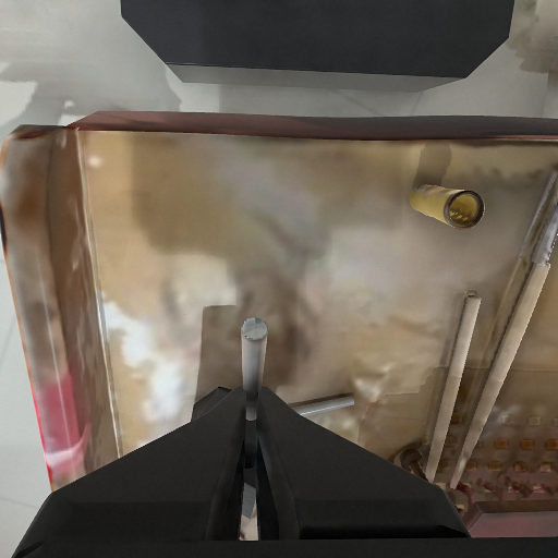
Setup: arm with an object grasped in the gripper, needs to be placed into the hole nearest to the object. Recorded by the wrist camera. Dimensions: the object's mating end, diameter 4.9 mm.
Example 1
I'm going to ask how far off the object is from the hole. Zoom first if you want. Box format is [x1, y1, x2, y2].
[170, 340, 340, 510]
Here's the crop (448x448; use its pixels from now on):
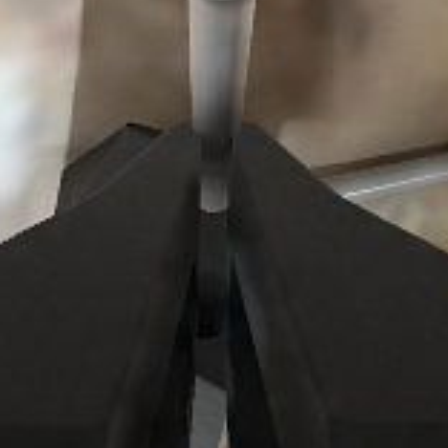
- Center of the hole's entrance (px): (202, 304)
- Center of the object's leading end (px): (213, 193)
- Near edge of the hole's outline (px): (195, 338)
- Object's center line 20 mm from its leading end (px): (217, 106)
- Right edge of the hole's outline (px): (235, 310)
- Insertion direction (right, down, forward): [-0.13, 0.71, 0.70]
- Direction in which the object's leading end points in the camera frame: [-0.06, 0.66, 0.75]
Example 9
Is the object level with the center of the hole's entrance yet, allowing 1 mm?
No
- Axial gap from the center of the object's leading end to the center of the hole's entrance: 20.0 mm
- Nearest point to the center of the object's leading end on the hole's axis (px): (216, 227)
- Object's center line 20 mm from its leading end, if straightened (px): (231, 95)
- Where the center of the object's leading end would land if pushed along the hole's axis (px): (199, 272)
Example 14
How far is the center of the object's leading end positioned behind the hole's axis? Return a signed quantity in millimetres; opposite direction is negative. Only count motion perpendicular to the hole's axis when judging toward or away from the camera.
3.9
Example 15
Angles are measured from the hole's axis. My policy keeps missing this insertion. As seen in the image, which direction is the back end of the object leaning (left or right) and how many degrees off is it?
Left, 3 degrees
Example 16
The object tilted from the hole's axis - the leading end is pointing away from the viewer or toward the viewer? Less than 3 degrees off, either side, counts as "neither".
Away
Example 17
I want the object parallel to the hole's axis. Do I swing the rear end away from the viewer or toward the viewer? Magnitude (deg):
4 degrees away
